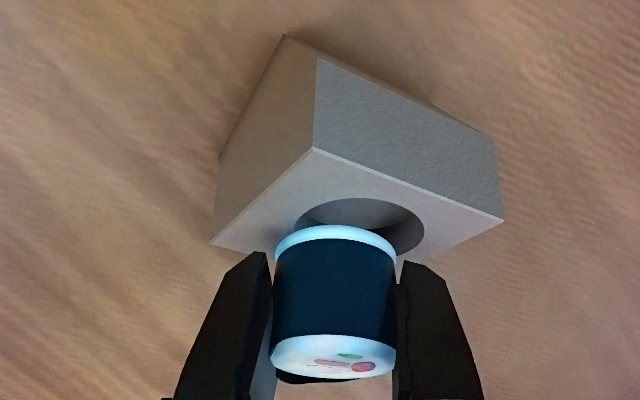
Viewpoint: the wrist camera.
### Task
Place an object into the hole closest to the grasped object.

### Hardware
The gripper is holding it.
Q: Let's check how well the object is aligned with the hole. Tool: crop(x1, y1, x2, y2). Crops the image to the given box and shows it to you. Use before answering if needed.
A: crop(230, 120, 510, 400)
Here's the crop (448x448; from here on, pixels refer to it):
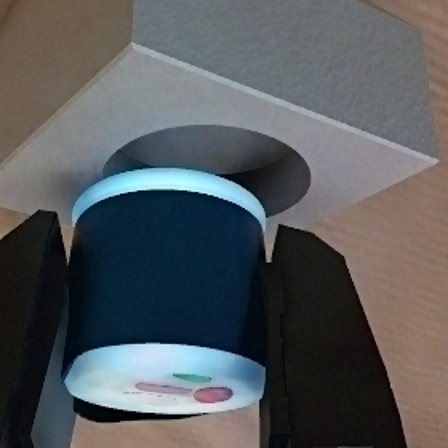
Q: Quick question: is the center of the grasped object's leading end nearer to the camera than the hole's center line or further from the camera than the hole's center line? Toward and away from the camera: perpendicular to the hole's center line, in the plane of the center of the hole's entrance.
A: further
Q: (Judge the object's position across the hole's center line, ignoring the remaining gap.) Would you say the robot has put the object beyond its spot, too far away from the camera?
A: Yes
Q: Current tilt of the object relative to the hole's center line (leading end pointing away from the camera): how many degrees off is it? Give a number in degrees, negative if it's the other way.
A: 0
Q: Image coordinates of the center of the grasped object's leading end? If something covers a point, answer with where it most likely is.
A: [169, 210]
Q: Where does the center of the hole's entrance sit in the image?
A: [206, 180]
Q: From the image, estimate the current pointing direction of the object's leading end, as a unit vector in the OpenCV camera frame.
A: [0.04, -0.87, 0.49]
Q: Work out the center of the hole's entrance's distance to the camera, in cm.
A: 14.6 cm
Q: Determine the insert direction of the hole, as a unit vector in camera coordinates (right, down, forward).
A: [0.04, -0.87, 0.49]
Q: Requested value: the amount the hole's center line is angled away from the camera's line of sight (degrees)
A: 64°
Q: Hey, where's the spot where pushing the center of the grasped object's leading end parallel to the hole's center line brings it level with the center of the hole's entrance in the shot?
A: [170, 196]
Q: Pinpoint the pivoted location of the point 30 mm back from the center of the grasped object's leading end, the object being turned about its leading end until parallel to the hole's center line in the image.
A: [164, 393]
